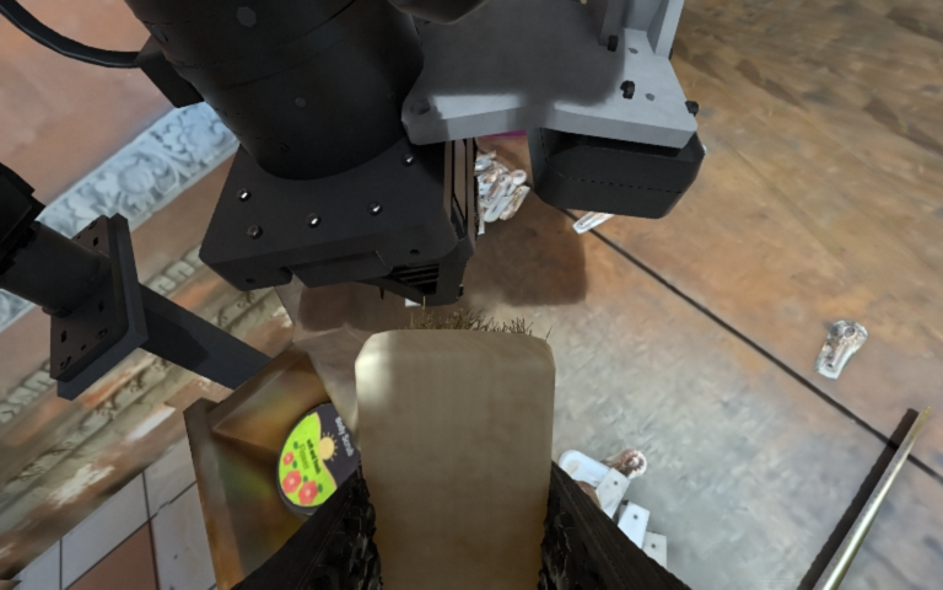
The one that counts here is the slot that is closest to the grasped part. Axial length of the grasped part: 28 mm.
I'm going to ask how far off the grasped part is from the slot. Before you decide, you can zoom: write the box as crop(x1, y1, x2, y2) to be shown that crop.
crop(340, 230, 470, 360)
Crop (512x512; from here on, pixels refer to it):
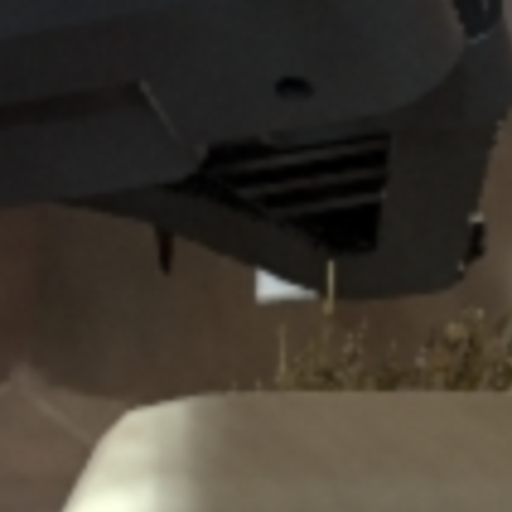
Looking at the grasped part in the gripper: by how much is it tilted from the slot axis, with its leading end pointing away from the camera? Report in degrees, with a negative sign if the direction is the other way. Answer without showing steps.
-5
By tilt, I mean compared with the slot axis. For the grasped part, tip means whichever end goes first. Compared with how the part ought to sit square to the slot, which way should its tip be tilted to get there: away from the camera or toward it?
Away from the camera
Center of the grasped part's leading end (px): [257, 271]
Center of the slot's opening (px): [163, 217]
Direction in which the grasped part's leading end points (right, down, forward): [-0.96, 0.19, 0.20]
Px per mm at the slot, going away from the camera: 3.8
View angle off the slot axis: 63 deg
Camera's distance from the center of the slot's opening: 23.1 cm
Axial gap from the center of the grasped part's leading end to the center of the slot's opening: 10 mm
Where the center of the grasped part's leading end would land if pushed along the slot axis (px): [181, 290]
